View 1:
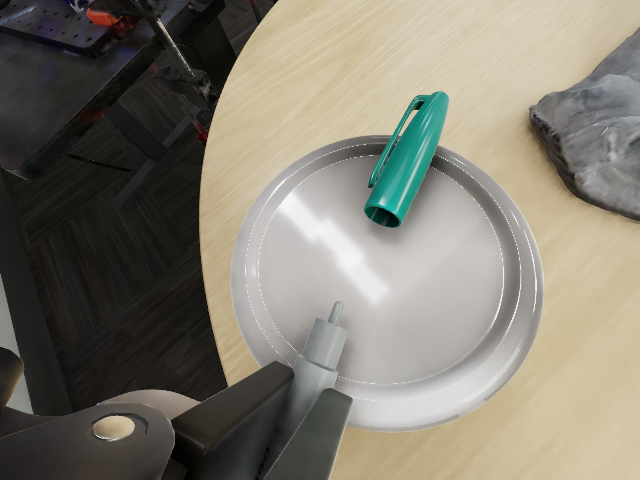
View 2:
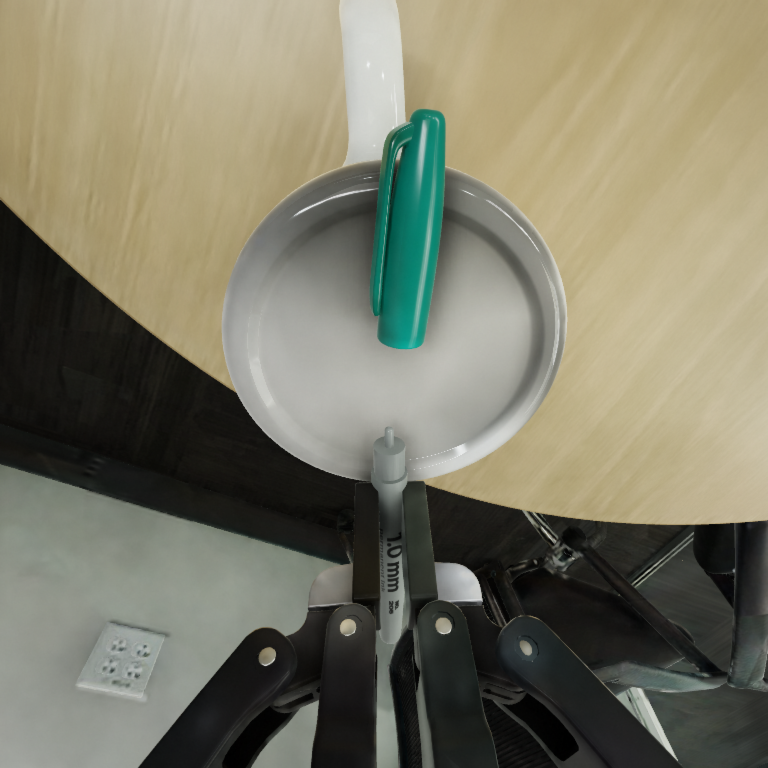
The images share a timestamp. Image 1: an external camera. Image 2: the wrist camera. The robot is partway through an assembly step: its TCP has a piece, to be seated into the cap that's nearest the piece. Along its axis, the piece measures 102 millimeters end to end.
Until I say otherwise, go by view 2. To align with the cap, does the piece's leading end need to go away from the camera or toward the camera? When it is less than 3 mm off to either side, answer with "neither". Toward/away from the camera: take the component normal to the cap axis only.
neither

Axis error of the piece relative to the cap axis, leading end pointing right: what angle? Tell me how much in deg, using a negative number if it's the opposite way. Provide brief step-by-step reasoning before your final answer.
Leading end at (389, 427)
50 mm back along its center line: (390, 546)
If it were straight, that would be at (374, 544)
The difference has a component of 15.3 px right
At about 2.9 px/mm, that's 15.3 / 2.9 = 5.3 mm
Its back end leans asin(5.3 / 50) = 6° that way, so its leading end points left
Final answer: -6

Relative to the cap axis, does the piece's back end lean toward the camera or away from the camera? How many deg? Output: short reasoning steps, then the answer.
Leading end at (389, 427)
50 mm back along its center line: (390, 546)
If it were straight, that would be at (374, 544)
The difference has a component of 0.7 px toward the camera
At about 2.35 px/mm, that's 0.7 / 2.35 = 0.3 mm
Its back end leans asin(0.3 / 50) = 0° that way
Final answer: 0°
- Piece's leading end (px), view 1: (340, 301)
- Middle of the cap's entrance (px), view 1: (382, 216)
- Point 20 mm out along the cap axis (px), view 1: (353, 275)
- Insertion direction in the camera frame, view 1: [0.46, -0.85, 0.26]
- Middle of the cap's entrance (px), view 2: (400, 339)
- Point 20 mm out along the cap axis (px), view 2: (392, 403)
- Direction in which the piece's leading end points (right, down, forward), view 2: [-0.01, -0.87, -0.50]
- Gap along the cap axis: 28.2 mm
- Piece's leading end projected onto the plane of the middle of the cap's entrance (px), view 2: (399, 339)
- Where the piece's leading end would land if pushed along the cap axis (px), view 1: (381, 216)

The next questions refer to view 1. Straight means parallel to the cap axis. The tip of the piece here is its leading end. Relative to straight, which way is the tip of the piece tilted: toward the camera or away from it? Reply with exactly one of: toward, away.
away
